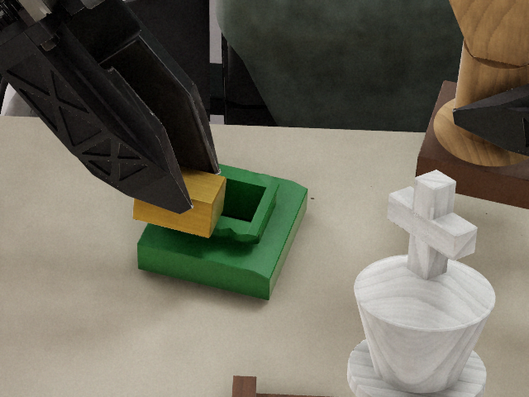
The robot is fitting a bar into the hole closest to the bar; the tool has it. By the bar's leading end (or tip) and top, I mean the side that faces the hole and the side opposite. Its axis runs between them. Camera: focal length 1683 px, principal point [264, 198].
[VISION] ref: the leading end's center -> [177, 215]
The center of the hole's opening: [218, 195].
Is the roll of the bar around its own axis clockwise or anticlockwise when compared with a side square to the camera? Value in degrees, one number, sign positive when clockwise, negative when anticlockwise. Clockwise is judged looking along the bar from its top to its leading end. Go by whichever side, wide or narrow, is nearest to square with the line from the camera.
14

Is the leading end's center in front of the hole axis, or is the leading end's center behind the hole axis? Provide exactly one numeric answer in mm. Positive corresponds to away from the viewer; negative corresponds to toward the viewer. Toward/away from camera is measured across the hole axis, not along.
-11.9

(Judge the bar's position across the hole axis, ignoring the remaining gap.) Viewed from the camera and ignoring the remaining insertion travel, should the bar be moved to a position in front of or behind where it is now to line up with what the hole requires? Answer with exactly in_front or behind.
behind

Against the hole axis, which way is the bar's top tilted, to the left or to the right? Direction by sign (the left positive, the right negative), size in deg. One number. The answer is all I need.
-4

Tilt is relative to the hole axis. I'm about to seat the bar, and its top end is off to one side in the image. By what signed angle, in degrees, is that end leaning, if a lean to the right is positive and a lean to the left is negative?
4°

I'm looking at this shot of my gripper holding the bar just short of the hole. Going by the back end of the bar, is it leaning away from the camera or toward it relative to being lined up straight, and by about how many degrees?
Away from the camera, 6°

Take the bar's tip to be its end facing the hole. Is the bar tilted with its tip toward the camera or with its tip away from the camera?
It's tilted 6° with its tip toward the camera.

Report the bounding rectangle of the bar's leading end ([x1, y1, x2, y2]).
[131, 191, 223, 239]

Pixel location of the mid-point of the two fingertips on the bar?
[195, 195]

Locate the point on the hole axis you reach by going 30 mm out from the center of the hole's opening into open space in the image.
[219, 126]

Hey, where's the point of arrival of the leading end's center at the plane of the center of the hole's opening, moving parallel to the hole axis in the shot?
[177, 220]
